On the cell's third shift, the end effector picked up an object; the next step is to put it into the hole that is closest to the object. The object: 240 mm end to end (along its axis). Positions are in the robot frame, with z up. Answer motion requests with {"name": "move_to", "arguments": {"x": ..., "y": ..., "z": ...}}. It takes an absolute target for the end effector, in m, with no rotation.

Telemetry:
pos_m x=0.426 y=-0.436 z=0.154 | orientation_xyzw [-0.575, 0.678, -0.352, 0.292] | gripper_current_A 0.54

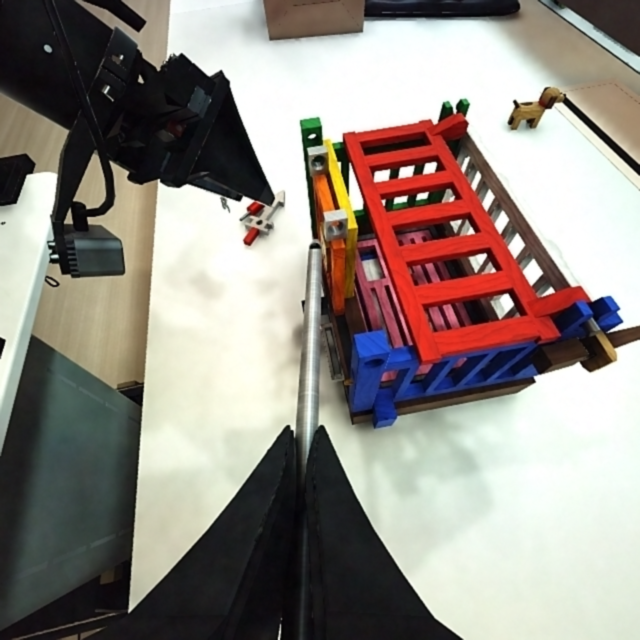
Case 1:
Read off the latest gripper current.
0.54 A
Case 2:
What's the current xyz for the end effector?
x=0.426 y=-0.436 z=0.154
